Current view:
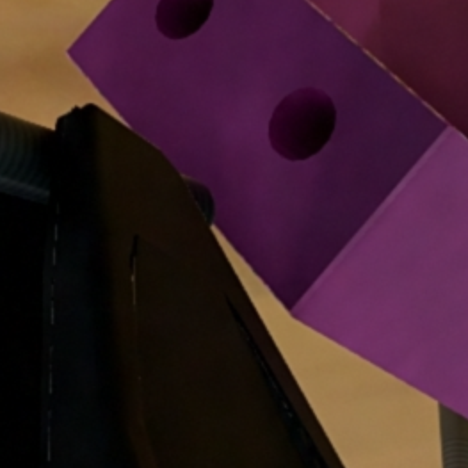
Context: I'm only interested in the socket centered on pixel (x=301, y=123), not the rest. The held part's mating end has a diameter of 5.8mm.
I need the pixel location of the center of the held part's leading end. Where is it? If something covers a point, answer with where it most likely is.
[192, 212]

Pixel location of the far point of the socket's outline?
[275, 107]

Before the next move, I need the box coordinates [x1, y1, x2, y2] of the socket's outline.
[268, 87, 335, 160]

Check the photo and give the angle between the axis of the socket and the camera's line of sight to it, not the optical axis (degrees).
37 deg

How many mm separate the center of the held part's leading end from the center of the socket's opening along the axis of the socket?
11 mm

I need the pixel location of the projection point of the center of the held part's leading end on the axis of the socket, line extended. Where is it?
[245, 81]

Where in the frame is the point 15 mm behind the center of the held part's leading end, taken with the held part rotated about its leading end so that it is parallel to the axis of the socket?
[95, 152]

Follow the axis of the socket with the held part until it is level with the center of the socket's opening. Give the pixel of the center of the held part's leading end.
[253, 249]

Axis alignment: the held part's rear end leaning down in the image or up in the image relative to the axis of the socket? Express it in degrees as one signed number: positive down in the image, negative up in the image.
8

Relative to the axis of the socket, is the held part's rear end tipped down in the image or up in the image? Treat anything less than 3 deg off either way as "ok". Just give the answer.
down

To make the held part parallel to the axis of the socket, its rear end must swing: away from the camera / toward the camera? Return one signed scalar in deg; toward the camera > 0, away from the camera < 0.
-4

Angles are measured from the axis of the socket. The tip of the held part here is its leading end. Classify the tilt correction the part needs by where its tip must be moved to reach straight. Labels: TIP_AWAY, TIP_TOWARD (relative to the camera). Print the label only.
TIP_TOWARD

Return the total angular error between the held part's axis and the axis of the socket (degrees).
9 deg
